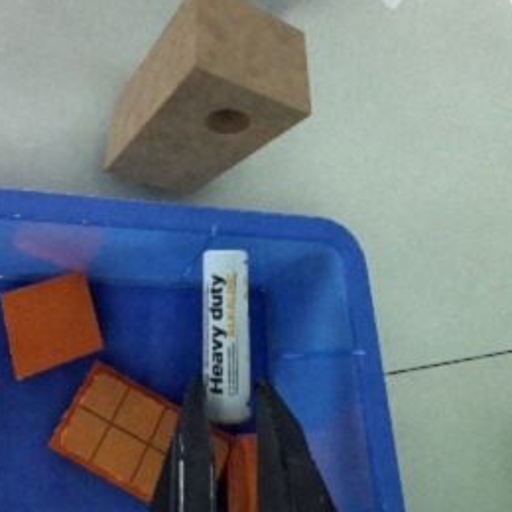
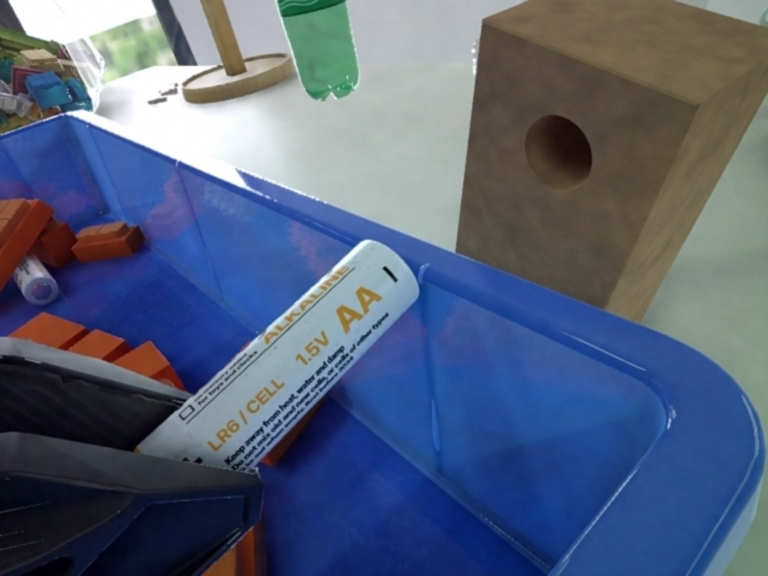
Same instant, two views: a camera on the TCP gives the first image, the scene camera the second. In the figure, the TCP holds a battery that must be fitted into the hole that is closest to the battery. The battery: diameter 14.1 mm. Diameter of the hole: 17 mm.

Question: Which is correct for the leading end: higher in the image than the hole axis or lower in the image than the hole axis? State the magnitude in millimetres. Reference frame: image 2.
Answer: lower, 2 mm
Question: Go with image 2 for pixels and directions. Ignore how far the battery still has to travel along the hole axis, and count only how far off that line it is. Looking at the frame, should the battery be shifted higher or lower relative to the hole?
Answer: Higher
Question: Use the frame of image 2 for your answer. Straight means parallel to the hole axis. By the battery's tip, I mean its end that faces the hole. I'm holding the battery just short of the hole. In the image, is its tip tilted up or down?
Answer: Up
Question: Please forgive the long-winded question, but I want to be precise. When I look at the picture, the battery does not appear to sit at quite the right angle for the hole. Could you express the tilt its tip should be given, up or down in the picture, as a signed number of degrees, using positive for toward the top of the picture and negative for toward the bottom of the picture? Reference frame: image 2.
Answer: -10.9°
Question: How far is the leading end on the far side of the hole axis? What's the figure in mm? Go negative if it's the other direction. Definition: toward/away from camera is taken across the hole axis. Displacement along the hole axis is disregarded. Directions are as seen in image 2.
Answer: 1
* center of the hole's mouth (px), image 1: (227, 122)
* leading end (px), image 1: (225, 251)
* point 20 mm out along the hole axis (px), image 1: (226, 170)
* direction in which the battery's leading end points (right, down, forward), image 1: [0.00, -0.97, 0.24]
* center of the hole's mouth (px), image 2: (556, 153)
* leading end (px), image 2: (390, 269)
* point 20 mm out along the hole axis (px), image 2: (495, 192)
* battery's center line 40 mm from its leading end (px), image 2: (215, 439)
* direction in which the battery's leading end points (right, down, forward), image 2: [0.66, -0.65, 0.38]
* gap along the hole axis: 49 mm
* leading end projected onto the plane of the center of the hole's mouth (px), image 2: (558, 163)
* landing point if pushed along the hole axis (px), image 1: (226, 125)
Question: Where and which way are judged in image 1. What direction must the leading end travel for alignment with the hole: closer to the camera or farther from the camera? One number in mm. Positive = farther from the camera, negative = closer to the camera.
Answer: -2
